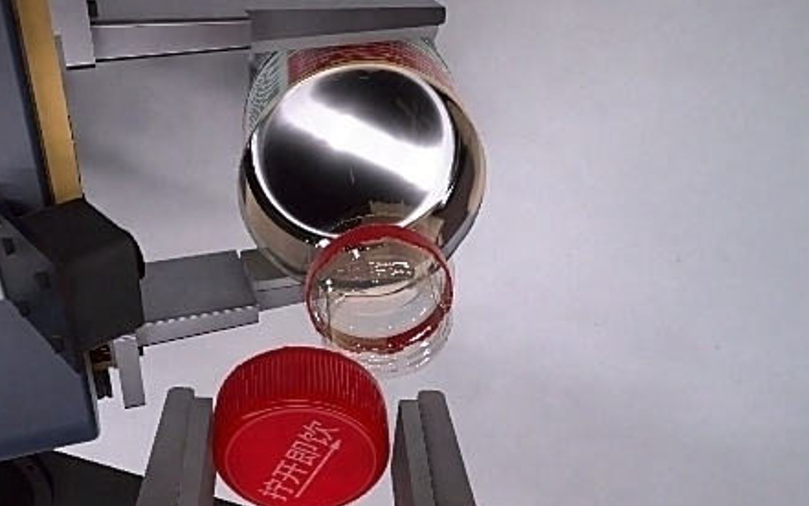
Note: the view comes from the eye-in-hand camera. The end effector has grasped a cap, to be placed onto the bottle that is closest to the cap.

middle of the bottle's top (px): [385, 332]
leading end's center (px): [300, 408]
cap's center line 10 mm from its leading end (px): [300, 451]
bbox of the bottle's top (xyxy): [320, 279, 450, 380]
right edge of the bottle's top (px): [450, 326]
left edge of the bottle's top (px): [320, 338]
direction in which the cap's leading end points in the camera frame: [0.01, -0.62, 0.79]
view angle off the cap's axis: 45°
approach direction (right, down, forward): [-0.01, -0.61, 0.79]
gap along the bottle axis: 1.92 cm
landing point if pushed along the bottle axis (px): [298, 340]
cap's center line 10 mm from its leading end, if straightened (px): [301, 450]

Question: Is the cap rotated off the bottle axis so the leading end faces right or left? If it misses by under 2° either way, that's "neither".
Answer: neither

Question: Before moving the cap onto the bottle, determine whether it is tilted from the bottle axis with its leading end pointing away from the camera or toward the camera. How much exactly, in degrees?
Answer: 1° toward

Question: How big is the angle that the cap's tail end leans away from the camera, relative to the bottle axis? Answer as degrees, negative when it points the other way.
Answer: 1
